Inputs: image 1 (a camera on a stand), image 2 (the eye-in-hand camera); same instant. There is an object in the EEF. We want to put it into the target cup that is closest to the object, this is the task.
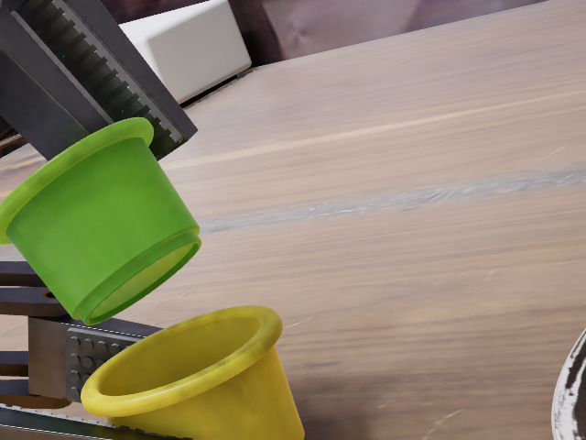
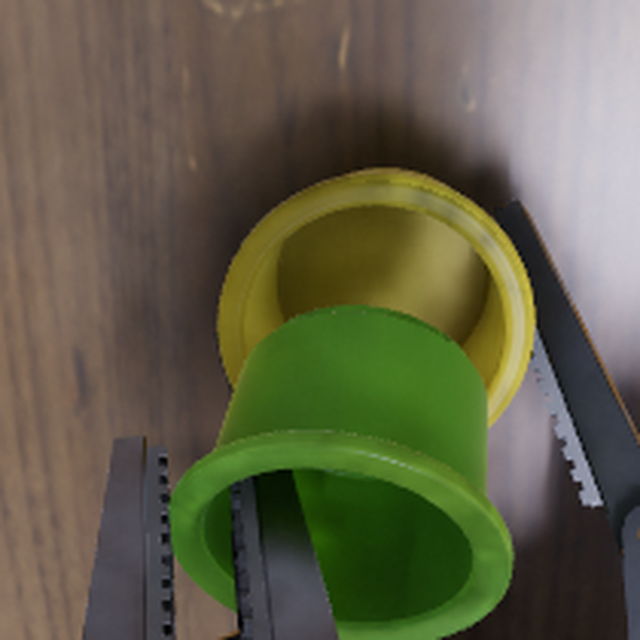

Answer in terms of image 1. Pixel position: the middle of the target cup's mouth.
x=178, y=352

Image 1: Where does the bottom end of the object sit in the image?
x=144, y=283

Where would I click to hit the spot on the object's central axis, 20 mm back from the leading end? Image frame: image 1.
x=99, y=220

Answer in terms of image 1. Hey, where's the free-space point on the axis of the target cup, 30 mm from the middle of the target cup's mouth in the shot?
x=133, y=246

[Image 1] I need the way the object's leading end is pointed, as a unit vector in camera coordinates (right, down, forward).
[0.59, 0.80, -0.14]

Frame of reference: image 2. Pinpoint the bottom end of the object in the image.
x=363, y=386

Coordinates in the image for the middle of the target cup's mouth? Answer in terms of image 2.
x=370, y=334

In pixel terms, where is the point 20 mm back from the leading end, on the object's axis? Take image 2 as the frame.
x=346, y=482

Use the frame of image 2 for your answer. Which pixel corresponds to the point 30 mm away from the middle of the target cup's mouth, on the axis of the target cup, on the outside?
x=359, y=399

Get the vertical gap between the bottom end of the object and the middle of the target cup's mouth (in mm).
19.8 mm

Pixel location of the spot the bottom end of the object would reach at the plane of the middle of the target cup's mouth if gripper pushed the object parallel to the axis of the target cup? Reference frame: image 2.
x=370, y=344

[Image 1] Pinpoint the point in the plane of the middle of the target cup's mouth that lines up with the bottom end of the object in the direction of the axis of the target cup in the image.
x=174, y=352

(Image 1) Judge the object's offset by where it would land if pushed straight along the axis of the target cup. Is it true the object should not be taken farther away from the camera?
Yes

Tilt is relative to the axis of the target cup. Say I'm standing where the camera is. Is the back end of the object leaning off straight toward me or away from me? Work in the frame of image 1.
Away

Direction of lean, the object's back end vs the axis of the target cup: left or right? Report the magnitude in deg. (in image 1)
Left, 12°

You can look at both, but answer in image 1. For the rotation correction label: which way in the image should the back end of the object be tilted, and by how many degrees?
Right, 12°
